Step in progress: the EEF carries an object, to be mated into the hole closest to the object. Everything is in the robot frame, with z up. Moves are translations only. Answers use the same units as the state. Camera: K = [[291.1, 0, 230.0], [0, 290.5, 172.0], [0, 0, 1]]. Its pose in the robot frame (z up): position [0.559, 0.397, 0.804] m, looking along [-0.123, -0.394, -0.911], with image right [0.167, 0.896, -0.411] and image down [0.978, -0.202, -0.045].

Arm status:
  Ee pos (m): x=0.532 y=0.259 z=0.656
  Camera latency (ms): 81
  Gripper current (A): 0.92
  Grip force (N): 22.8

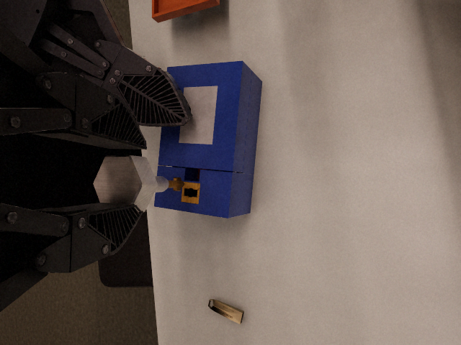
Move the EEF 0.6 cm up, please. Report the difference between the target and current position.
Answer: x=0.000 y=0.000 z=0.006
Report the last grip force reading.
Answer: 22.8 N
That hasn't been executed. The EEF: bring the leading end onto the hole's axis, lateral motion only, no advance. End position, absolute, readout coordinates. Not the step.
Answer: x=0.540 y=0.259 z=0.656
